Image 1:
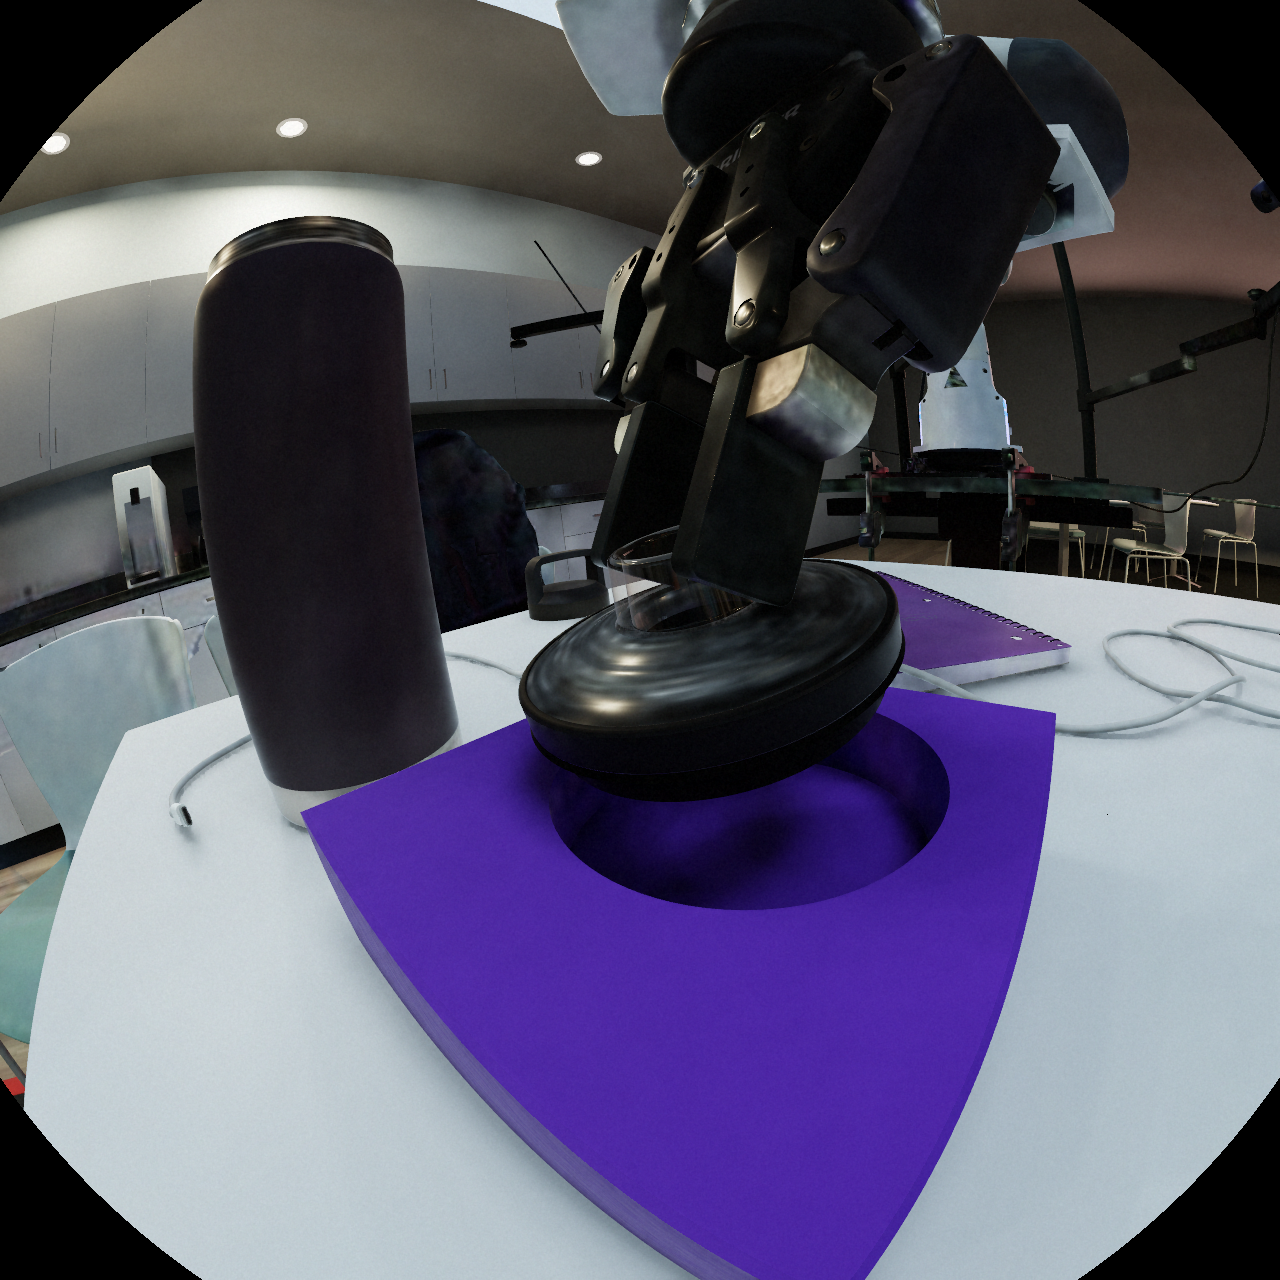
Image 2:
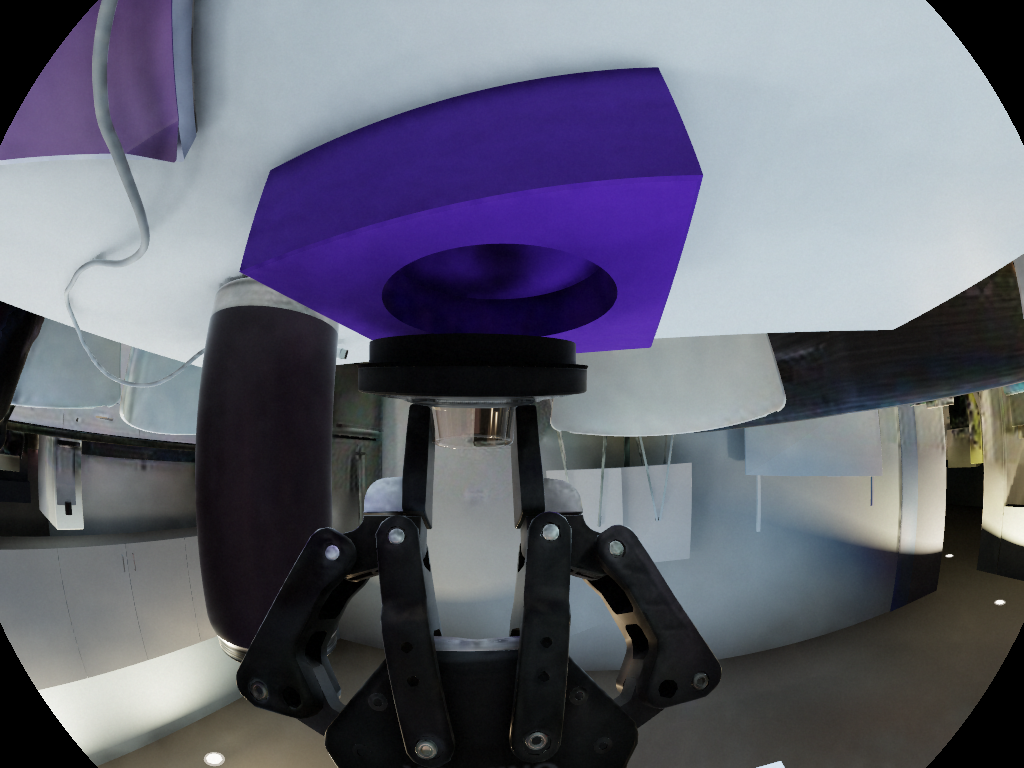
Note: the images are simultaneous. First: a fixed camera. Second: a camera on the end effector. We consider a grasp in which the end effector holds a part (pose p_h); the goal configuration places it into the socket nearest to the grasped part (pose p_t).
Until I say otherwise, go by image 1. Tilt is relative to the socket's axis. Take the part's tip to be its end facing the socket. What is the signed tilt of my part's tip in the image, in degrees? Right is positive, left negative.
10°
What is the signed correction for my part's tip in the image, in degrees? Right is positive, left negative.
-10°
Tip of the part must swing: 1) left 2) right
1
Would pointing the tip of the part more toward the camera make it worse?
No
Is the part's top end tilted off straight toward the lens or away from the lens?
Toward the lens, 7 degrees.
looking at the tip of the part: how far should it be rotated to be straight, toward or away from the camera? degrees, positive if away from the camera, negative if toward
-7°
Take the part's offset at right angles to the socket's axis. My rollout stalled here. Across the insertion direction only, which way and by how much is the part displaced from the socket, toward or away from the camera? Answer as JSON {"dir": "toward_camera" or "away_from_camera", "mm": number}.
{"dir": "away_from_camera", "mm": 7.6}
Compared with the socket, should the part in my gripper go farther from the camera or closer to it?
It should go closer to the camera.
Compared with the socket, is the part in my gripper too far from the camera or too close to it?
It's too far from the camera.
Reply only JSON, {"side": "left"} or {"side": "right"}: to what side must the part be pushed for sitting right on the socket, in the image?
{"side": "right"}
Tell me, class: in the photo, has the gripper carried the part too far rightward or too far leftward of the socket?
It has carried it too far leftward.
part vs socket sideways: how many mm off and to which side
5.6 mm, left
